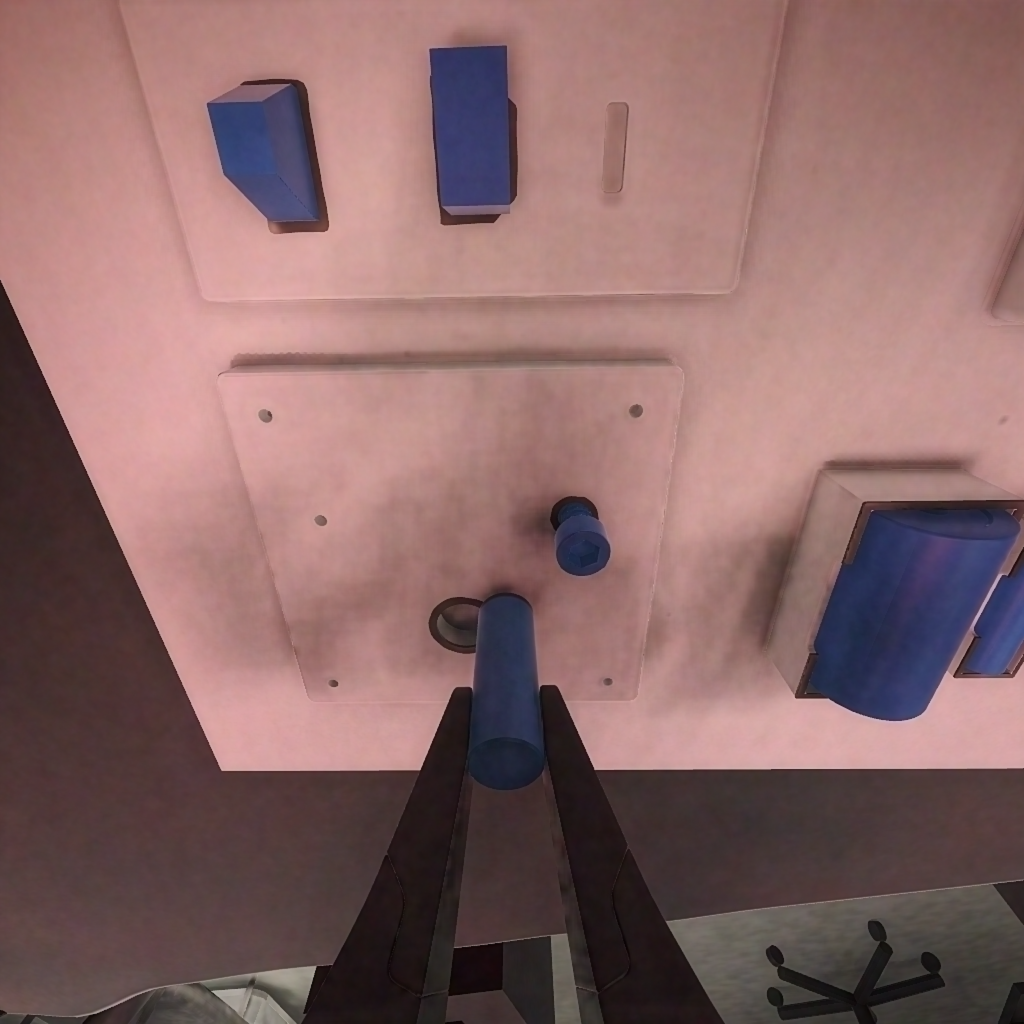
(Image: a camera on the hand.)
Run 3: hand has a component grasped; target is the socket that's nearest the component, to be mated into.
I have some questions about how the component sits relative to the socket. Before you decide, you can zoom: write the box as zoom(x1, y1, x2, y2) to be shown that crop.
zoom(340, 450, 680, 790)
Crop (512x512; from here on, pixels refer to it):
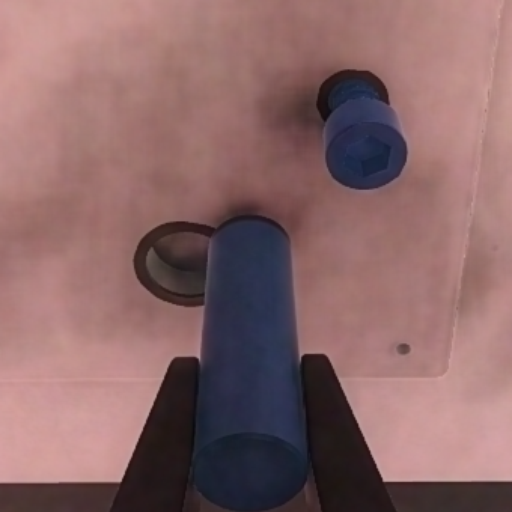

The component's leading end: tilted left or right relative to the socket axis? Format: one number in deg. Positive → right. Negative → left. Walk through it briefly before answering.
Leading end at x=250, y=246
30 mm back along its center line: x=249, y=365
If it were straight, that would be at x=246, y=368
The difference has a component of 2.2 px right
At about 6.28 px/mm, that's 2.2 / 6.28 = 0.4 mm
Its back end leans asin(0.4 / 30) = 1° that way, so its leading end points left
Answer: -1

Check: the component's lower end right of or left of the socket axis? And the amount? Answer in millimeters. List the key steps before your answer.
Leading end at x=250, y=246, socket at x=187, y=265
Gap along the axis ≈ 2.5 mm
Pushed straight in, it lands at x=250, y=238
Its miss has a component of 59.9 px right
Scale that way ≈ 4.98 px/mm
Offset = 59.9 / 4.98 = 12.0 mm
Answer: 12.0 mm right

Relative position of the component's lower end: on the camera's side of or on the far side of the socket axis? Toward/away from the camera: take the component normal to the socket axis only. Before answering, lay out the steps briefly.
Leading end at x=250, y=246, socket at x=187, y=265
Gap along the axis ≈ 2.5 mm
Pushed straight in, it lands at x=250, y=238
Its miss has a component of 31.9 px towards the camera
Scale that way ≈ 3.92 px/mm
Offset = 31.9 / 3.92 = 8.1 mm
Answer: camera's side
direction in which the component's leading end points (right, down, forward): [-0.01, -0.44, 0.90]
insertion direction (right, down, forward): [0.01, -0.46, 0.89]
